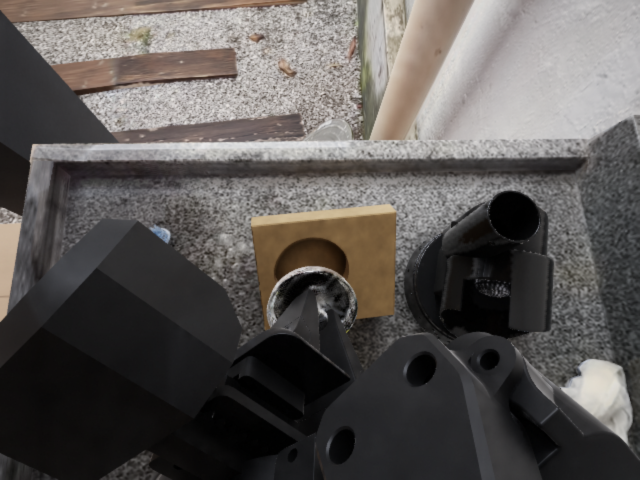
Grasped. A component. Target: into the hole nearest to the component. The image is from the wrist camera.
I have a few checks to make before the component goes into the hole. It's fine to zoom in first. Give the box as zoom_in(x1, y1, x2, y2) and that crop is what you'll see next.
zoom_in(220, 190, 430, 400)
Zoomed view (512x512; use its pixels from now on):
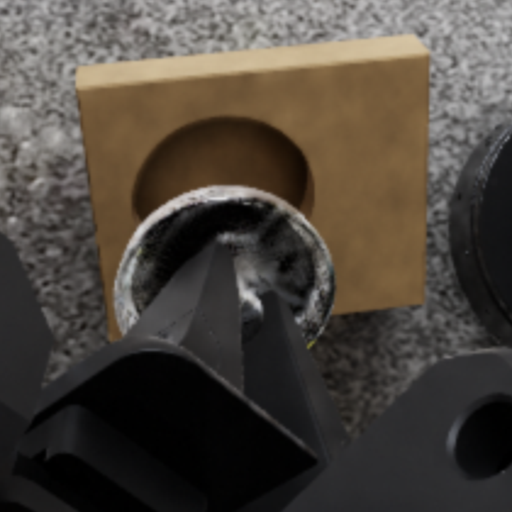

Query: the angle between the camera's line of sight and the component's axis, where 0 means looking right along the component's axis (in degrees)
33°

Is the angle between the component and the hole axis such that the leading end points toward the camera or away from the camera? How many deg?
toward, 1°

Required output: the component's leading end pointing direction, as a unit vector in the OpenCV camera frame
[-0.13, -0.39, 0.91]

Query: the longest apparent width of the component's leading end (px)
205 px

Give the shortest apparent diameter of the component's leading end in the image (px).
174 px

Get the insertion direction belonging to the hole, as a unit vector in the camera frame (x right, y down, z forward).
[-0.13, -0.38, 0.91]

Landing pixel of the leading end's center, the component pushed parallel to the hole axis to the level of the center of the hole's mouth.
[203, 180]

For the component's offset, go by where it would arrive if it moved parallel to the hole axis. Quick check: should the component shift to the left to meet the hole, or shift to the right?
It should shift to the right.

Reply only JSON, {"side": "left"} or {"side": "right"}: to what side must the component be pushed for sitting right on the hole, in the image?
{"side": "right"}

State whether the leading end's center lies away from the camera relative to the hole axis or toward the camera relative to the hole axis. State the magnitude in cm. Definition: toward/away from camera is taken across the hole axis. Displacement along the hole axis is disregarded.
toward, 0.69 cm

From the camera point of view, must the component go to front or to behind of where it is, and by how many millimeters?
To behind, 6.9 mm

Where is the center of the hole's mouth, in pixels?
[224, 200]

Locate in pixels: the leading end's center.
[222, 275]

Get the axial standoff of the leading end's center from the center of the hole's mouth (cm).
4.48 cm
